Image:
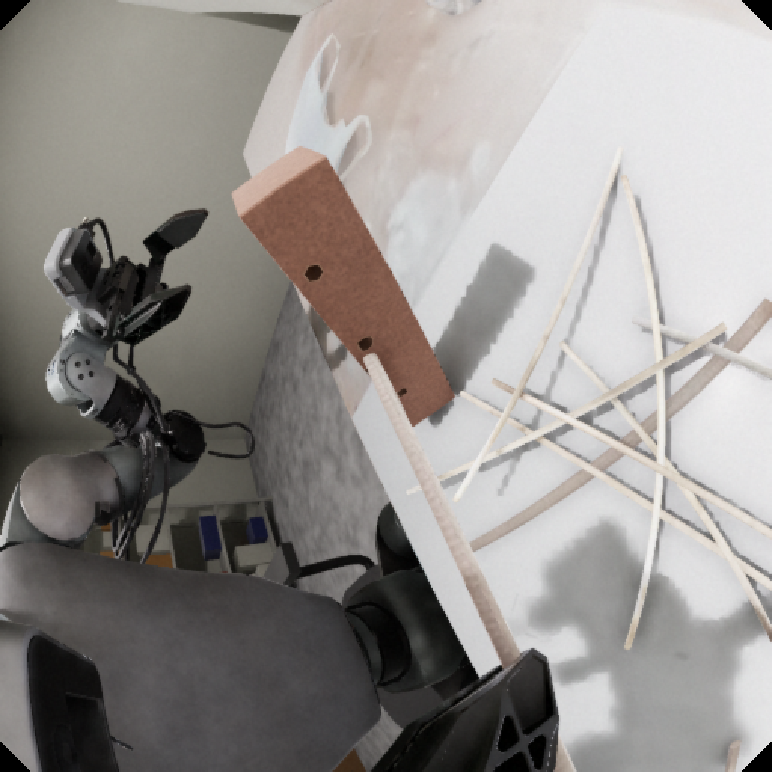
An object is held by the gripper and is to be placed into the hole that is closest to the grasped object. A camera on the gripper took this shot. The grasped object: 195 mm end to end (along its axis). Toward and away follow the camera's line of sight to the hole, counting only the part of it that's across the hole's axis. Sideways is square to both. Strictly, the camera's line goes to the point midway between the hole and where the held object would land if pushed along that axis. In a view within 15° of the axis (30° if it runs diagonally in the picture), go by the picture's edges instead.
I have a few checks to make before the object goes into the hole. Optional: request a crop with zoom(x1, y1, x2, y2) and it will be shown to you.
zoom(300, 270, 460, 430)
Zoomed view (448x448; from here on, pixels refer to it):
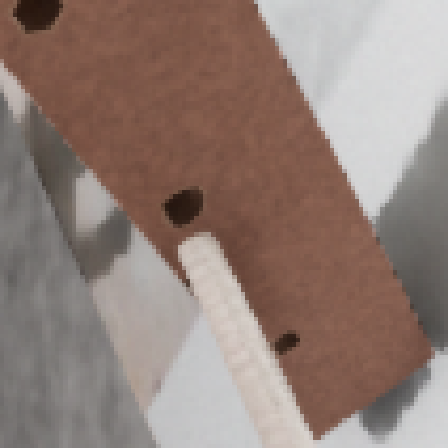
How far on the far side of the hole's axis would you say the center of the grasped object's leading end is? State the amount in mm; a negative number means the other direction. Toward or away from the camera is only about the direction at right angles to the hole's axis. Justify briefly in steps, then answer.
Leading end at [199, 251], hole at [185, 207]
Gap along the axis ≈ 8.3 mm
Pushed straight in, it lands at [178, 220]
Its miss has a component of 7.1 px away from the camera
Scale that way ≈ 4.46 px/mm
Offset = 7.1 / 4.46 = 1.6 mm
Answer: 1.6
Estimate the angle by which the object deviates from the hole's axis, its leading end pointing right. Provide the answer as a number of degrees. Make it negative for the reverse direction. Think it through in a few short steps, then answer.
Leading end at [199, 251]
30 mm back along its center line: [260, 384]
If it were straight, that would be at [286, 384]
The difference has a component of 21.7 px left
At about 7.36 px/mm, that's 21.7 / 7.36 = 2.9 mm
Its back end leans asin(2.9 / 30) = 6° that way, so its leading end points right
Answer: 6
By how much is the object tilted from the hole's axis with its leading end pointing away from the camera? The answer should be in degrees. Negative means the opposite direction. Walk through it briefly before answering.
Leading end at [199, 251]
30 mm back along its center line: [260, 384]
If it were straight, that would be at [286, 384]
The difference has a component of 13.0 px towards the camera
At about 4.22 px/mm, that's 13.0 / 4.22 = 3.1 mm
Its back end leans asin(3.1 / 30) = 6° that way, so its leading end points away from the camera
Answer: 6
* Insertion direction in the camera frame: [-0.43, -0.65, 0.63]
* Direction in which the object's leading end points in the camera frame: [-0.30, -0.65, 0.70]
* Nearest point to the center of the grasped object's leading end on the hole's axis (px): [206, 238]
